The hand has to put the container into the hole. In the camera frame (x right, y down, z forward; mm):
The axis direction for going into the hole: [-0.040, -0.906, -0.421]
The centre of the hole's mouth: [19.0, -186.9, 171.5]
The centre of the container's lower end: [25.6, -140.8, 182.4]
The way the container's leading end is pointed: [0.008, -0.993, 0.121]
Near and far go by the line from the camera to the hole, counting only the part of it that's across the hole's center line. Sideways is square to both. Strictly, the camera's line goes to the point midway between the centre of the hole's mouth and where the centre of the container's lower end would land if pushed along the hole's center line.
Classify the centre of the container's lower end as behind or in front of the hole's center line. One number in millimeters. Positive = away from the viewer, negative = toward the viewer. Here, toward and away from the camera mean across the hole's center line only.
-9
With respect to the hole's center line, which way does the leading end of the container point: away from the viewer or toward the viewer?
Away
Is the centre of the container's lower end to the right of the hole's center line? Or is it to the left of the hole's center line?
Right
